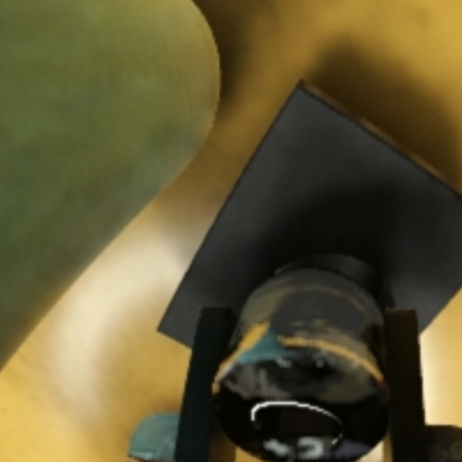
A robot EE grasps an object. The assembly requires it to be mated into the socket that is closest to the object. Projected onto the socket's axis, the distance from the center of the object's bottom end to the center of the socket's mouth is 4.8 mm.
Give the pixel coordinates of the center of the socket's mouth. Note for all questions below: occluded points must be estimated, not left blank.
[326, 316]

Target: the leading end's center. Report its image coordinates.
[312, 327]

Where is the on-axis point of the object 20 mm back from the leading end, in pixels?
[307, 377]

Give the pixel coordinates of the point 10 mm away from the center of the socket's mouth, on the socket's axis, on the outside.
[327, 338]

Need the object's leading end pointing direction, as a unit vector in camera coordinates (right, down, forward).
[0.05, -0.44, 0.90]

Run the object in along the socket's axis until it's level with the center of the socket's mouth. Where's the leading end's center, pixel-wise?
[312, 317]

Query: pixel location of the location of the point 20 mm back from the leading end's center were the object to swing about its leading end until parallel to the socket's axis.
[313, 378]
